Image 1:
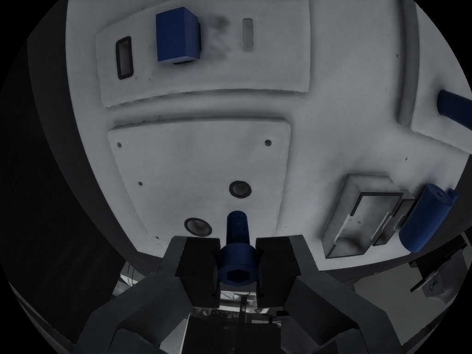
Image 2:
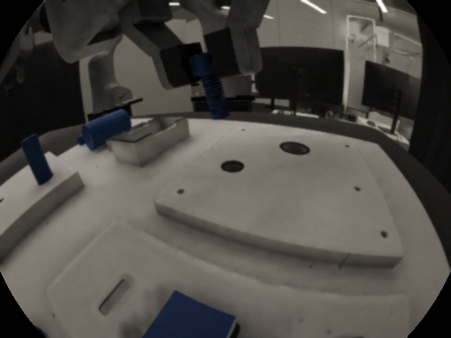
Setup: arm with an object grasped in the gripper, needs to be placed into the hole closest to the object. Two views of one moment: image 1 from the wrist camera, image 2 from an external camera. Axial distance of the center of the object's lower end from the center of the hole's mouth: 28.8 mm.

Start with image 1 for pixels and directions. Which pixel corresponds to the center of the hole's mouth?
(240, 189)

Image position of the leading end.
(237, 217)

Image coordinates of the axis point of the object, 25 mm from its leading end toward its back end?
(237, 266)

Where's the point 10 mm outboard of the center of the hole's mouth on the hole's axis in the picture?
(238, 201)

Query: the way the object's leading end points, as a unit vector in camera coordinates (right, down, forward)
[-0.01, -0.40, 0.91]

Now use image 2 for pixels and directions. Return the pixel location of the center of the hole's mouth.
(232, 166)

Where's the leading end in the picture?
(221, 117)

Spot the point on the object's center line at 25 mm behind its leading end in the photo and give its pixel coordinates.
(206, 62)

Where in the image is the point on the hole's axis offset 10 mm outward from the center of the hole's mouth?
(231, 149)

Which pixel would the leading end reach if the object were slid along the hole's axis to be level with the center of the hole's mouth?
(224, 172)

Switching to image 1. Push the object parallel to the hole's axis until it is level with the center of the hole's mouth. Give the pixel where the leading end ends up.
(243, 179)

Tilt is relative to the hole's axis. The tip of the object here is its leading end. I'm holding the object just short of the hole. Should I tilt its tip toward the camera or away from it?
Toward the camera.

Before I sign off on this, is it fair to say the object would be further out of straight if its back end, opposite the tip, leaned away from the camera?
No

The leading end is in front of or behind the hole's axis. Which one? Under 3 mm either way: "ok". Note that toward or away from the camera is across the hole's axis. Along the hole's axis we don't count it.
In front

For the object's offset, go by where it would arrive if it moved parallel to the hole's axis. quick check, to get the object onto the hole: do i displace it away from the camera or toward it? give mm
away from the camera, 7.5 mm

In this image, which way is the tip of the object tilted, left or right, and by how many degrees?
Left, 6 degrees
